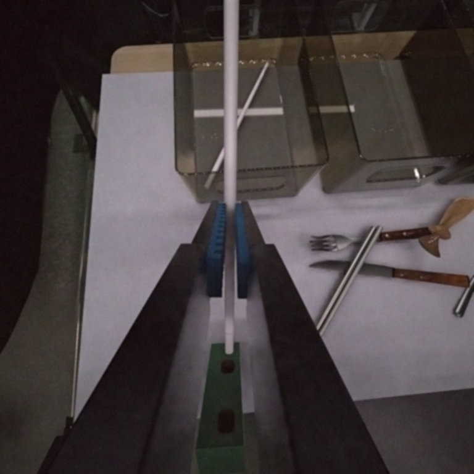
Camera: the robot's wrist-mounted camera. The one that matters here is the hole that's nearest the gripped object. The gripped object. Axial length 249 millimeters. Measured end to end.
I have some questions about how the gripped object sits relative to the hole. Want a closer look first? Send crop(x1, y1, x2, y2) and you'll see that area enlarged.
crop(190, 310, 290, 410)
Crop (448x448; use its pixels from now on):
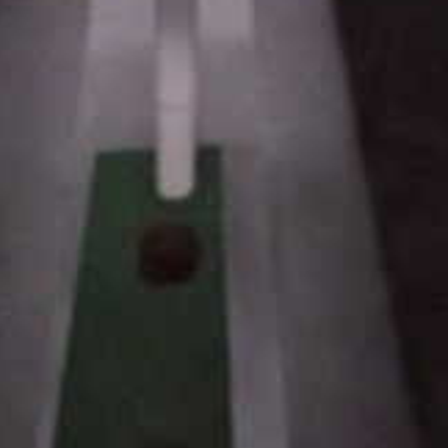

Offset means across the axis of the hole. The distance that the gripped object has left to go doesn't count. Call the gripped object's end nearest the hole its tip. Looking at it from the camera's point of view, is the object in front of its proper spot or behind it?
front

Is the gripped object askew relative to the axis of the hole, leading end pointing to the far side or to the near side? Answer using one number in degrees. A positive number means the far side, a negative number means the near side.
11

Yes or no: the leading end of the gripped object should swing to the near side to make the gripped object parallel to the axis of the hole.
Yes

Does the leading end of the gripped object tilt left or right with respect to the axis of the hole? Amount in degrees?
Left, 3°

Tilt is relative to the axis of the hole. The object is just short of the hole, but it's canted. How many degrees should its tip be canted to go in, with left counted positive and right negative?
-3°
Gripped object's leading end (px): (175, 180)
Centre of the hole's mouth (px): (169, 253)
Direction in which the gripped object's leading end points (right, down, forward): [-0.02, 0.91, 0.42]
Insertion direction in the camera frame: [0.05, 0.97, 0.24]
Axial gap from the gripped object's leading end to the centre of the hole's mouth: 20.0 mm
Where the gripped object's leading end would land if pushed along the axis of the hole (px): (181, 260)
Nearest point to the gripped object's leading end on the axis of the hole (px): (162, 174)
